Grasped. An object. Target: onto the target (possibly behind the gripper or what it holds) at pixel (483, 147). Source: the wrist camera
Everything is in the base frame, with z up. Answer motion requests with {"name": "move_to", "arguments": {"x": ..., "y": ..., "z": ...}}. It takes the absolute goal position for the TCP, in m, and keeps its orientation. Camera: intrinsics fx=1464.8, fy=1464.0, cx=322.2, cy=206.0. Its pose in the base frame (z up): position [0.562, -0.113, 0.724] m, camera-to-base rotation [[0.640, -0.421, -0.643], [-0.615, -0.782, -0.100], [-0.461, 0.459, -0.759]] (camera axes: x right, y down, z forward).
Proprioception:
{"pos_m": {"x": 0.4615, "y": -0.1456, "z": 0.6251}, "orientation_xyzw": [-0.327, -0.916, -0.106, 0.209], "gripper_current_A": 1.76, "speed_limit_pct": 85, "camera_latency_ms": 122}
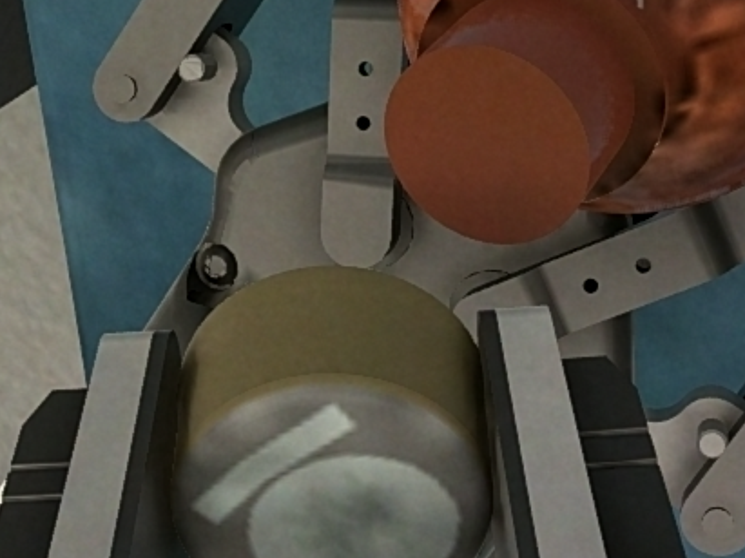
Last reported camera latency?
122 ms
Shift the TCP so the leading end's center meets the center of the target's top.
{"name": "move_to", "arguments": {"x": 0.4708, "y": -0.1383, "z": 0.5909}}
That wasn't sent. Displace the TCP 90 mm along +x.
{"name": "move_to", "arguments": {"x": 0.5515, "y": -0.1456, "z": 0.6251}}
